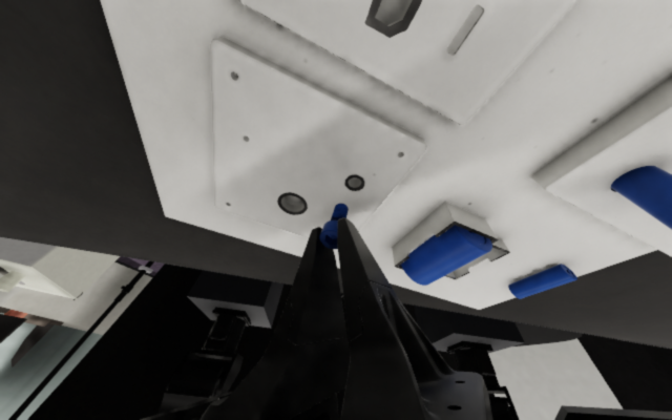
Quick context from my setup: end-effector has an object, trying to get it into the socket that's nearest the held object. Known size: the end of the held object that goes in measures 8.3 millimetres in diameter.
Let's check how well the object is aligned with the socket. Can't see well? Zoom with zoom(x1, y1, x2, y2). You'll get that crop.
zoom(280, 160, 390, 270)
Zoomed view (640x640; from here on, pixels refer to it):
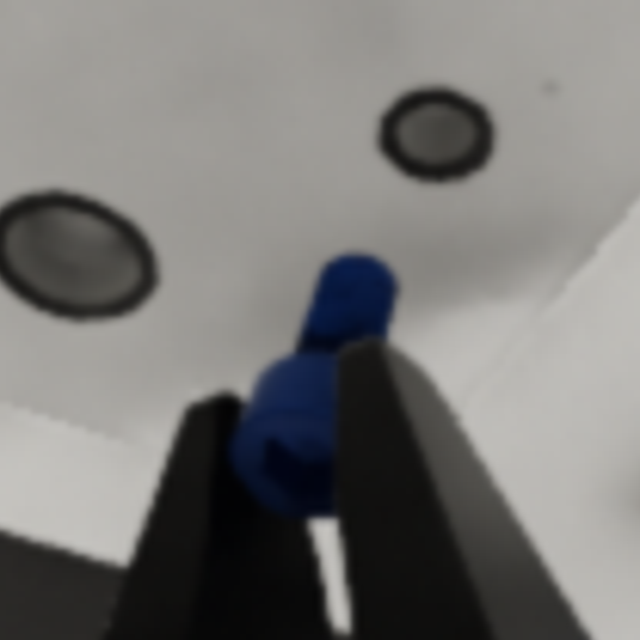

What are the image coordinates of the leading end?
x=358, y=283

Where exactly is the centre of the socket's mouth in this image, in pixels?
x=436, y=137

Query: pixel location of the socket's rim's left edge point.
x=395, y=135

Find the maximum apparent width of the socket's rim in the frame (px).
81

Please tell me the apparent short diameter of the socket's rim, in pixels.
64

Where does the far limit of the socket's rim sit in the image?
x=433, y=168

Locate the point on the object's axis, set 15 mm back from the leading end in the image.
x=333, y=369

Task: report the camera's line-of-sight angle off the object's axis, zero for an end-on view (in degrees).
34

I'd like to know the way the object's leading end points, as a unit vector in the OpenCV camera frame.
[0.18, -0.55, 0.82]

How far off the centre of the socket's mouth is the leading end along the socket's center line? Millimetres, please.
16 mm

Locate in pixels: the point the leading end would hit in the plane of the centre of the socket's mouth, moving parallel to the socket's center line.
x=368, y=185

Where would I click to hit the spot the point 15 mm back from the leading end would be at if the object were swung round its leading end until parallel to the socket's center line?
x=348, y=391

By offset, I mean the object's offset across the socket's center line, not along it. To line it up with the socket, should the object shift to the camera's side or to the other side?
the camera's side

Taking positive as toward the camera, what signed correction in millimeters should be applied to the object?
+7 mm

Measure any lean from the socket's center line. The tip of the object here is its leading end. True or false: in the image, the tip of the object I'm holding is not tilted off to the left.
True

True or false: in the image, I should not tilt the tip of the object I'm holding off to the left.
False

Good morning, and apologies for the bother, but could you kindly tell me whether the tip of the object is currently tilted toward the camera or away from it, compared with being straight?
Away

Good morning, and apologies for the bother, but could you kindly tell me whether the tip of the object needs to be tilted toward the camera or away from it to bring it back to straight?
Toward

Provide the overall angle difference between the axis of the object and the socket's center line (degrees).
12
